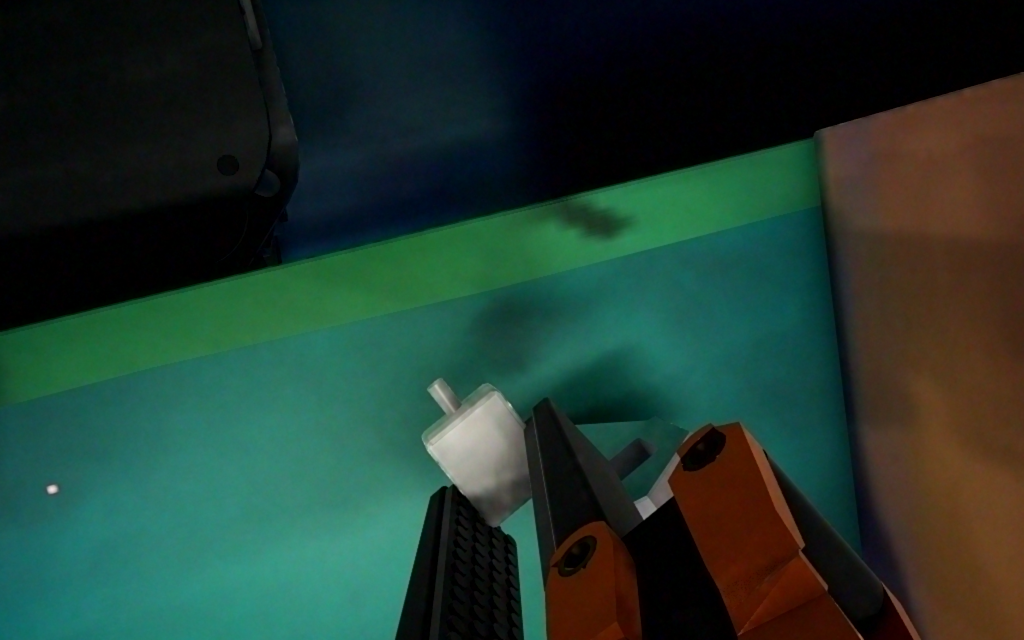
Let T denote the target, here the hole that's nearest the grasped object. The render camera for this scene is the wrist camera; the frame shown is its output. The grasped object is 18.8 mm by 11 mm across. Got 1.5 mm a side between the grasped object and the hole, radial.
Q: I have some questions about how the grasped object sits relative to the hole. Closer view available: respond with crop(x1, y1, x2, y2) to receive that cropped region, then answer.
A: crop(330, 280, 690, 640)
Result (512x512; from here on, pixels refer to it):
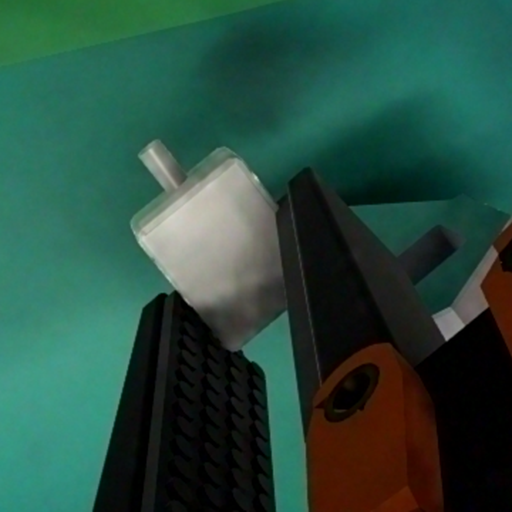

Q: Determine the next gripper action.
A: Move the grasped object 19.2 mm right and 15.6 mm to the far side. Then slide it straight in.

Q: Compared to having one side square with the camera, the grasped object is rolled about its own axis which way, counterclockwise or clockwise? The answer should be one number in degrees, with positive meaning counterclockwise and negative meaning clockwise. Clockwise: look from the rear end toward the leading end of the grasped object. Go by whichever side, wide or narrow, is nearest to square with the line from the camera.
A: 0

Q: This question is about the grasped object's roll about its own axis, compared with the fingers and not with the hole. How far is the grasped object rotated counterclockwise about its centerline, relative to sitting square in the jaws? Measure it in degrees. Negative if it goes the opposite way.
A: 14
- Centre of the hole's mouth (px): (403, 272)
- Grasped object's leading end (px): (274, 306)
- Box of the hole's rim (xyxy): [341, 223, 469, 326]
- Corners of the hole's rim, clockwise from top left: (341, 303), (437, 223), (469, 240), (365, 326)
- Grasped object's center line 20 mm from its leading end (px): (193, 203)
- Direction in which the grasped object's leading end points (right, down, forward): [0.60, 0.78, 0.17]
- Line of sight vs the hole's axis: 68°
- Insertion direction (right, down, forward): [0.59, 0.79, 0.16]
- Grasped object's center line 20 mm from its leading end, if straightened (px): (193, 202)
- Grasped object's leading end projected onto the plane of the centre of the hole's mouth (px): (333, 380)
